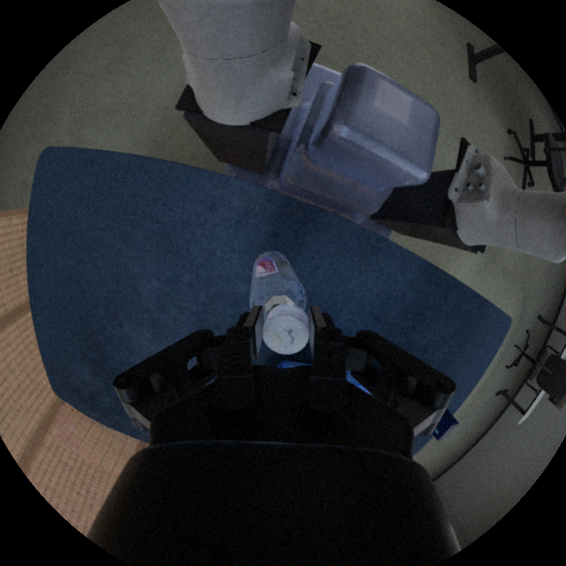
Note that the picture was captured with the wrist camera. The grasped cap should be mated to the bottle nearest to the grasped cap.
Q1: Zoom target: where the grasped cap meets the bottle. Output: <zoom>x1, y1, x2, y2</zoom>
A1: <zoom>240, 270, 340, 370</zoom>
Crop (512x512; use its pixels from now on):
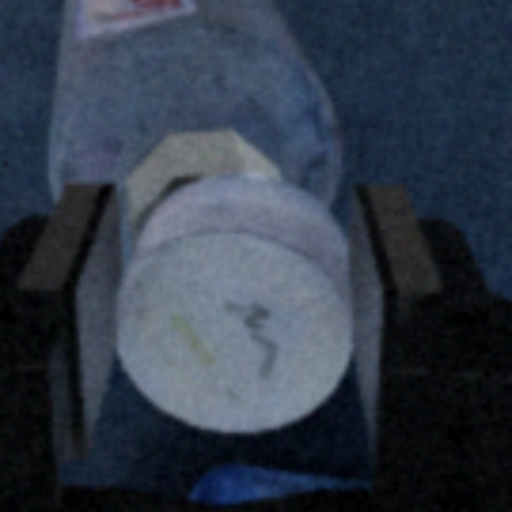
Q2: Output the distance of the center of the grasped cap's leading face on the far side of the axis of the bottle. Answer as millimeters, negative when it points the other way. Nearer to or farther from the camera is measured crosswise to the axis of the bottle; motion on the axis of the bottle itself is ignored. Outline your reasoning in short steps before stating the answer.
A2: Leading end at (245, 268), bottle at (212, 249)
Gap along the axis ≈ 5.5 mm
Pushed straight on, it lands at (240, 251)
Its miss has a component of 9.0 px farther from the camera
Scale that way ≈ 5.6 px/mm
Offset = 9.0 / 5.6 = 1.6 mm
=> +1.6
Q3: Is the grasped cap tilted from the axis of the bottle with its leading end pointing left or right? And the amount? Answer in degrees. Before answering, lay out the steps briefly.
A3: Leading end at (245, 268)
20 mm back along its center line: (232, 334)
If it were straight, that would be at (263, 335)
The difference has a component of 29.9 px left
At about 7.33 px/mm, that's 29.9 / 7.33 = 4.1 mm
Its back end leans asin(4.1 / 20) = 12° that way, so its leading end points right
=> Right, 12°
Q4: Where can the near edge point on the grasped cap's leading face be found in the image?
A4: (223, 170)
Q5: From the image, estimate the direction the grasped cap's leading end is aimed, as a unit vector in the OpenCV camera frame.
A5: [0.11, -0.29, 0.95]
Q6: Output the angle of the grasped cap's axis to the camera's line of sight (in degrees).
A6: 28°
